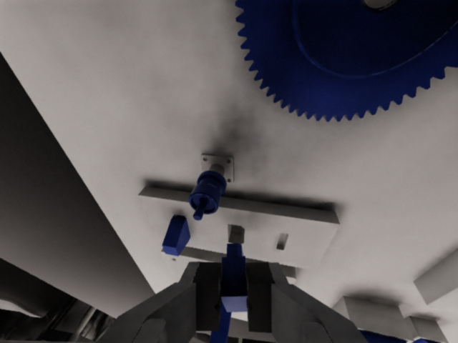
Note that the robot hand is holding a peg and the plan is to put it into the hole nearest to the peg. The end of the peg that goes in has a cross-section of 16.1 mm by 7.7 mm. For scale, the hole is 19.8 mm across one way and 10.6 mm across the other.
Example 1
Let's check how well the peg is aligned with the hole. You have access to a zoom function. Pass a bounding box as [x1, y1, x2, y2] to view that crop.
[170, 170, 320, 320]
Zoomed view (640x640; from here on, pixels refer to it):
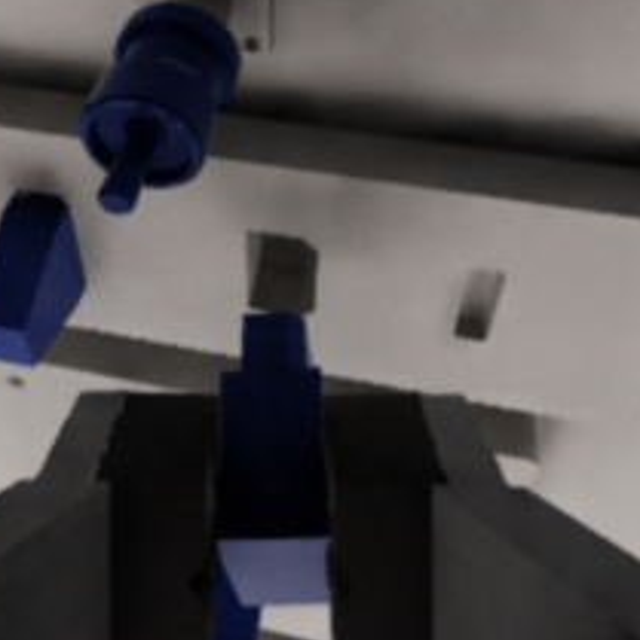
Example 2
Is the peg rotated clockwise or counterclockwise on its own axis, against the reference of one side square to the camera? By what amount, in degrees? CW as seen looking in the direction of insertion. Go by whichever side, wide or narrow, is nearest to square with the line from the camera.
counterclockwise, 7°
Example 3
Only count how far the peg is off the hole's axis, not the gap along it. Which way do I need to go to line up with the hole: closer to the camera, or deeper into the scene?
Deeper into the scene.
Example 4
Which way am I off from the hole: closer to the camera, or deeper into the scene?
Closer to the camera.
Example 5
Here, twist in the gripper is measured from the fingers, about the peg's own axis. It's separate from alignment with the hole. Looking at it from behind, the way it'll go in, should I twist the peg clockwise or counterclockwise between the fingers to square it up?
clockwise
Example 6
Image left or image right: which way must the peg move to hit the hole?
Image left
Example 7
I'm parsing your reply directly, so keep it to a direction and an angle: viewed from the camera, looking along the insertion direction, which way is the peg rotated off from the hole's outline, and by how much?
counterclockwise 8°
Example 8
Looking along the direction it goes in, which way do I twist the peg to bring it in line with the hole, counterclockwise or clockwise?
Twist it 8° clockwise.
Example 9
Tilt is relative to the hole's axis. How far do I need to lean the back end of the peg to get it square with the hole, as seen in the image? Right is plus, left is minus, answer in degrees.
-10°
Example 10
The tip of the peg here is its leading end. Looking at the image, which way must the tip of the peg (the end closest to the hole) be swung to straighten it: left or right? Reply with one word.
right
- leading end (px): (280, 345)
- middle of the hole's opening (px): (281, 277)
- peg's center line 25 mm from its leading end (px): (282, 570)
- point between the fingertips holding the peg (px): (272, 450)
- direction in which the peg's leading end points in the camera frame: [0.02, -0.60, 0.80]
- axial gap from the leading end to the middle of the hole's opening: 13 mm
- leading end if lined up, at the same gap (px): (265, 359)
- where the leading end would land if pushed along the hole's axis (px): (295, 262)
